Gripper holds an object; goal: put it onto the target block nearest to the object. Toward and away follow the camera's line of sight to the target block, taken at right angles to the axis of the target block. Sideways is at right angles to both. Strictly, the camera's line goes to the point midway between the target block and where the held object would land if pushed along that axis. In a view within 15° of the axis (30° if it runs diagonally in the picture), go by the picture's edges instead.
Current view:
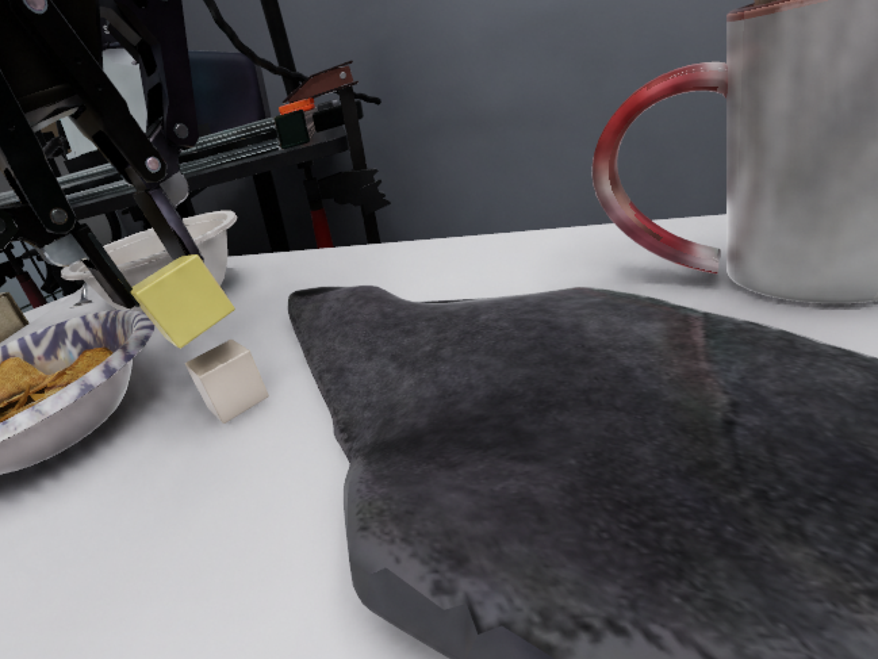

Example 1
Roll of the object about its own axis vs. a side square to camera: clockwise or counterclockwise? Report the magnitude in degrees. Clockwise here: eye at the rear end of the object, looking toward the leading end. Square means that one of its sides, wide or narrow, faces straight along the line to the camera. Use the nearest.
Counterclockwise, 8.7°
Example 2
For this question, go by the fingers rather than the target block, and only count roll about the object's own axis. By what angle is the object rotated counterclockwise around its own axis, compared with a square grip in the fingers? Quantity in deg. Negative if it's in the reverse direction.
-6.0
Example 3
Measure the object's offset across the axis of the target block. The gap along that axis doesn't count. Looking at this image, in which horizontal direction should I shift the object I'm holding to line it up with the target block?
To the right.
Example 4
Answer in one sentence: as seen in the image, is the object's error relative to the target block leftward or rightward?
Its error is leftward.
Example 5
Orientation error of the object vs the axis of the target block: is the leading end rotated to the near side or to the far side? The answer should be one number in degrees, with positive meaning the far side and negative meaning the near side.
-5.9
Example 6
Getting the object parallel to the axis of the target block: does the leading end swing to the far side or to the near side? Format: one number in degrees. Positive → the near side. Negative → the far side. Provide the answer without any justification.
-5.9
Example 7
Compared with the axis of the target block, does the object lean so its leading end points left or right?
Right
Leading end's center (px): (200, 325)
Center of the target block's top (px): (216, 356)
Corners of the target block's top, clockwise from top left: (183, 362), (231, 337), (250, 349), (199, 377)
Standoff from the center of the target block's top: 1.8 cm
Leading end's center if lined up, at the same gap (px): (202, 322)
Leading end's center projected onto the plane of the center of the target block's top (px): (214, 358)
